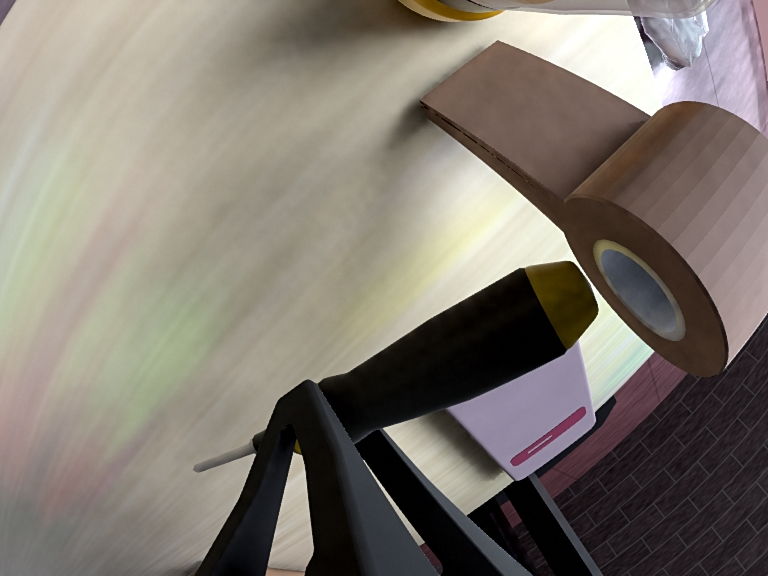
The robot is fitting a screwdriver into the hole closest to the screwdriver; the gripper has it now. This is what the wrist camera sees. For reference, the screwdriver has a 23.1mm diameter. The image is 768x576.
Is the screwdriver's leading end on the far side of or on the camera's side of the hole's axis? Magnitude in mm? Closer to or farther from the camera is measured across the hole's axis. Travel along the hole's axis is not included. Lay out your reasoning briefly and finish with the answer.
Leading end at (590, 283), hole at (637, 291)
Gap along the axis ≈ 5.9 mm
Pushed straight in, it lands at (607, 267)
Its miss has a component of 6.5 px away from the camera
Scale that way ≈ 1.43 px/mm
Offset = 6.5 / 1.43 = 4.5 mm
=> Far side, 4.5 mm
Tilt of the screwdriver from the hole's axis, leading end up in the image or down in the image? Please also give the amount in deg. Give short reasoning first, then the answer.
Leading end at (590, 283)
50 mm back along its center line: (416, 375)
If it were straight, that would be at (427, 422)
The difference has a component of 48.9 px up in the image
At about 3.93 px/mm, that's 48.9 / 3.93 = 12.4 mm
Its tail end leans asin(12.4 / 50) = 14° that way, so its leading end points down in the image
=> Down, 14°
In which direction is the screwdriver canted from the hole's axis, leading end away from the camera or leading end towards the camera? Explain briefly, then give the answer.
If it were straight, the screwdriver would be seen about 74° from end-on
It's seen about 87° from end-on
Its tail end leans 87 - 74 = 13° away from the camera, so its leading end points towards the camera
=> Towards
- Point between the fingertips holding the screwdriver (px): (323, 405)
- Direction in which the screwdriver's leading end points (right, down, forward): [0.79, -0.48, -0.39]
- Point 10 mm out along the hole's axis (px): (607, 321)
